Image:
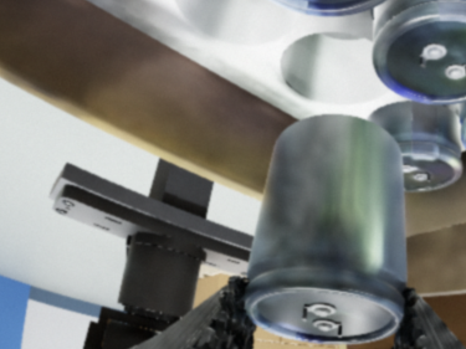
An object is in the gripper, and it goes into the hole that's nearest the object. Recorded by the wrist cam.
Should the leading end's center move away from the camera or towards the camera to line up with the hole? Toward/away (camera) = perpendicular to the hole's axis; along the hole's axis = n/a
Away

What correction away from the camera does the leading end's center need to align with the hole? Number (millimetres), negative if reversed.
2

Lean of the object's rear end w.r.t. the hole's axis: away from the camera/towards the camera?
Towards

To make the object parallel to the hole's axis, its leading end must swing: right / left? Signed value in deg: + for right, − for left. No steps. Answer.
0
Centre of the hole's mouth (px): (336, 72)
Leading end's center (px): (337, 159)
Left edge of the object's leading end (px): (273, 152)
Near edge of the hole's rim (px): (340, 32)
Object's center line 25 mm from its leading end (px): (331, 230)
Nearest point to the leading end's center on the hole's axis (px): (326, 161)
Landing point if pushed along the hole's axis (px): (346, 70)
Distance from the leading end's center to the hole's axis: 4 mm
